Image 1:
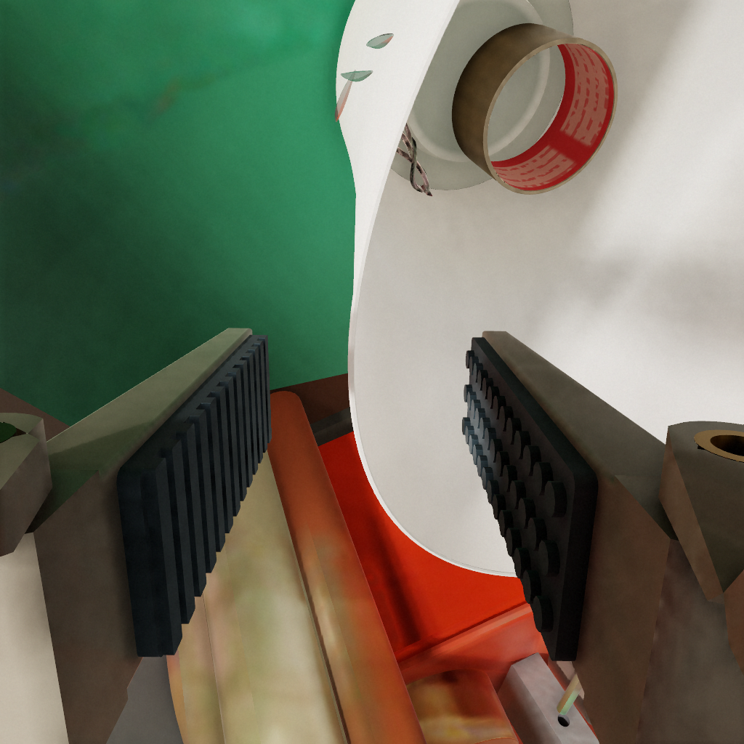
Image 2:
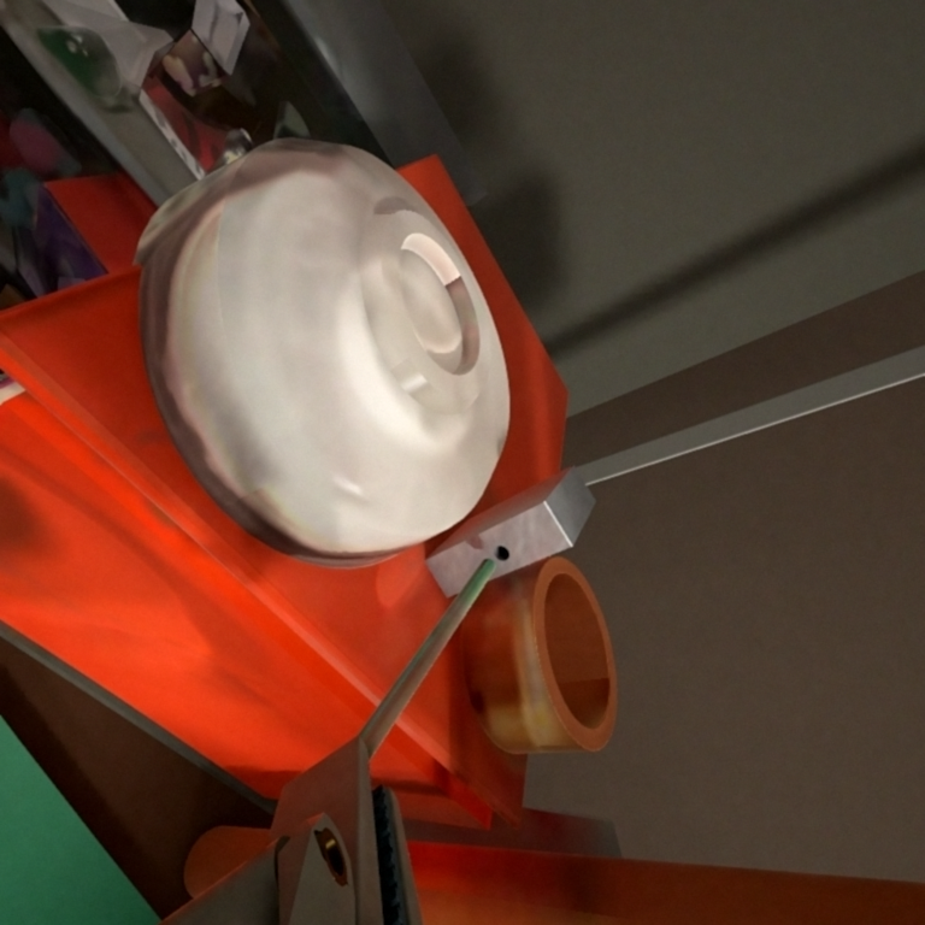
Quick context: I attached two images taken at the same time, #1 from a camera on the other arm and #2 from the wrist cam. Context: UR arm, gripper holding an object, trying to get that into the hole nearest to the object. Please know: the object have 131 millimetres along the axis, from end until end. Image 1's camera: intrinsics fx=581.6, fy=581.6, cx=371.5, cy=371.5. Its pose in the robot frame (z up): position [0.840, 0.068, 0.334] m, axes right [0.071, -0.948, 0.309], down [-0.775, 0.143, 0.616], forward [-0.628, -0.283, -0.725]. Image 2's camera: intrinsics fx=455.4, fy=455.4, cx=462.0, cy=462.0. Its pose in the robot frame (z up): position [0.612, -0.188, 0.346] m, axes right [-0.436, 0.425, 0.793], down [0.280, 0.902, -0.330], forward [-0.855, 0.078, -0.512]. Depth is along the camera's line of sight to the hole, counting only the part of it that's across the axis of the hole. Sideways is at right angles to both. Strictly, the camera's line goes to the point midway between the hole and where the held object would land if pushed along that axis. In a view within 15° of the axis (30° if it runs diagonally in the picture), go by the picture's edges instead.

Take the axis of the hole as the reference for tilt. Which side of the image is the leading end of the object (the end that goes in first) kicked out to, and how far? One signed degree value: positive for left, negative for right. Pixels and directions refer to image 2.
3.1°
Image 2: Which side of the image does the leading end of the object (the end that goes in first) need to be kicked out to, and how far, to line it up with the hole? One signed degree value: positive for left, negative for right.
-3.1°
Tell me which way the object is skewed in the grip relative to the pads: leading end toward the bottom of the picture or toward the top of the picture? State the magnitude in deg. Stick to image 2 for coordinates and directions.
1.3° up
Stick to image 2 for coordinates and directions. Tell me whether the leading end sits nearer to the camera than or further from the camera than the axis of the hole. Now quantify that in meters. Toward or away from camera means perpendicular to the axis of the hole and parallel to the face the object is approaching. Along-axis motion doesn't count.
0.0042 m further
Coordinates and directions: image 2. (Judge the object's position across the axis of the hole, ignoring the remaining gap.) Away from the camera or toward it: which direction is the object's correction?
Toward the camera.
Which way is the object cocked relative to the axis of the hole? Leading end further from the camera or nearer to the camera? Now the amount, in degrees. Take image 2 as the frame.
1.2° nearer
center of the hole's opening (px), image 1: [563, 720]
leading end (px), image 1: [561, 709]
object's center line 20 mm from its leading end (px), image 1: [569, 697]
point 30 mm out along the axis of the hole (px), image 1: [577, 701]
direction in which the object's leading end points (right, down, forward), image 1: [-0.02, 0.76, 0.65]
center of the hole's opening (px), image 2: [501, 553]
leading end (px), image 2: [488, 564]
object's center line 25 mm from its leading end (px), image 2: [467, 596]
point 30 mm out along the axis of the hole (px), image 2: [475, 586]
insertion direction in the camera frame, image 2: [0.44, -0.28, 0.86]
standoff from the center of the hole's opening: 0.0072 m
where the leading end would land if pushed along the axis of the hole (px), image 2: [494, 557]
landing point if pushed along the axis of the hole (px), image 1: [558, 713]
